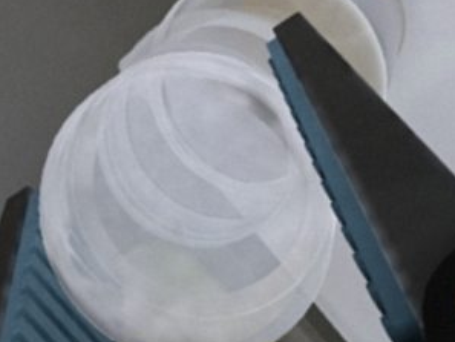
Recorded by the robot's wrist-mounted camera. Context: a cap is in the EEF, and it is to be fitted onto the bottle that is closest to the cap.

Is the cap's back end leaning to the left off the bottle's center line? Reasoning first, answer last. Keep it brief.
Leading end at (196, 185)
20 mm back along its center line: (176, 217)
If it were straight, that would be at (155, 231)
The difference has a component of 20.9 px to the right
At about 7.23 px/mm, that's 20.9 / 7.23 = 2.9 mm
Its back end leans asin(2.9 / 20) = 8° that way, so its leading end points to the left
So: no
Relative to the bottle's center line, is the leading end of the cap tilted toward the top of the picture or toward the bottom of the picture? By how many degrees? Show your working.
Leading end at (196, 185)
20 mm back along its center line: (176, 217)
If it were straight, that would be at (155, 231)
The difference has a component of 17.2 px toward the top of the picture
At about 7.23 px/mm, that's 17.2 / 7.23 = 2.4 mm
Its back end leans asin(2.4 / 20) = 7° that way, so its leading end points toward the bottom of the picture
So: 7 degrees down
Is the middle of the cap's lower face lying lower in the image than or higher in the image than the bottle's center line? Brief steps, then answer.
Leading end at (196, 185), bottle at (193, 145)
Gap along the axis ≈ 5.8 mm
Pushed straight on, it lands at (206, 174)
Its miss has a component of 26.5 px toward the bottom of the picture
Scale that way ≈ 5.91 px/mm
Offset = 26.5 / 5.91 = 4.5 mm
So: lower
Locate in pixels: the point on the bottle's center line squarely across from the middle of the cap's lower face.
(182, 155)
